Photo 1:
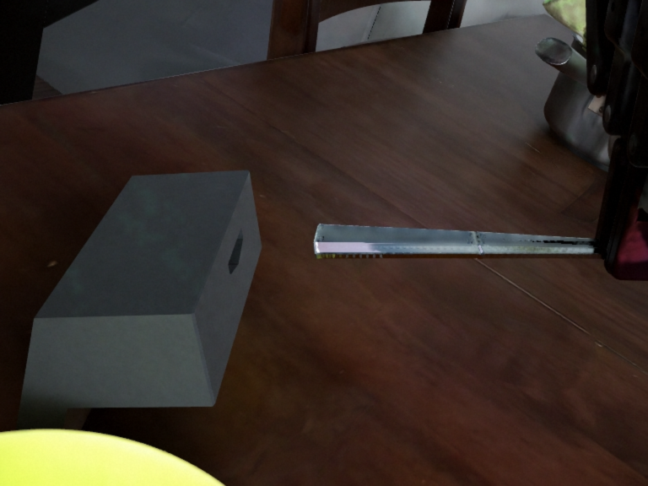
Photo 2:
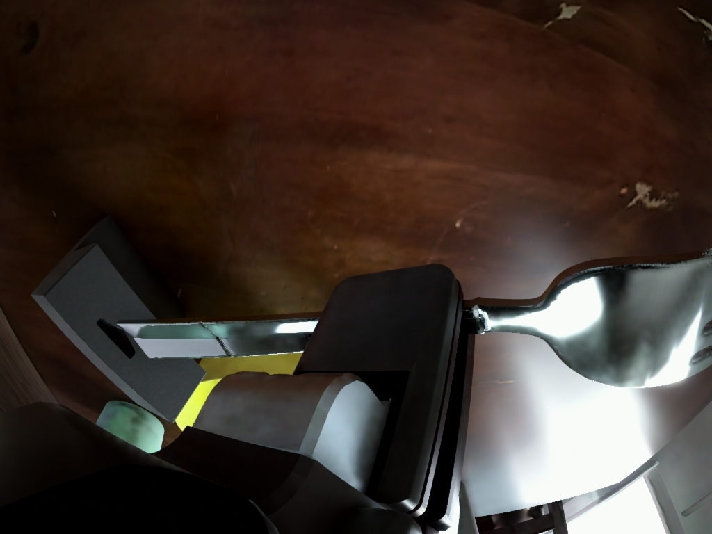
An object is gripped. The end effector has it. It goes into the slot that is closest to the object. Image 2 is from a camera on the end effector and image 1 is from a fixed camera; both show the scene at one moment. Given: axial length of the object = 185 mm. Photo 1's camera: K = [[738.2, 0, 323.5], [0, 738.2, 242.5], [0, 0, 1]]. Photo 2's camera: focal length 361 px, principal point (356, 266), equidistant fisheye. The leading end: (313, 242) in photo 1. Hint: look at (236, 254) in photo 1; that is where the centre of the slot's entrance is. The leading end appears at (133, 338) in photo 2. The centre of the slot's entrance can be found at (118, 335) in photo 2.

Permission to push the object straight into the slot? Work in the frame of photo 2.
Not yet. Swing the object's rear end 6 degrees down in the image, pivoting on its leading end. Shift the object 3 mm away from the camera. Then guide it straight in.
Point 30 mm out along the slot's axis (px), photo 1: (333, 250)
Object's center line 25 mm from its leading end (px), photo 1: (395, 243)
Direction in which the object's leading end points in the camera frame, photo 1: [-1.00, -0.01, 0.04]
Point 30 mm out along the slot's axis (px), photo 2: (148, 343)
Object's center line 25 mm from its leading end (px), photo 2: (167, 338)
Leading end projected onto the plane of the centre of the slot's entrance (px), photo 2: (111, 332)
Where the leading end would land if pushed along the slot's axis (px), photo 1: (238, 245)
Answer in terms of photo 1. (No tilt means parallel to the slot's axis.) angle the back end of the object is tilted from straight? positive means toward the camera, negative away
-5°
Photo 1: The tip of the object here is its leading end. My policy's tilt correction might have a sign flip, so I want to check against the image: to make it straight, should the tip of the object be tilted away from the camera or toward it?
The tip should be tilted away from the camera.
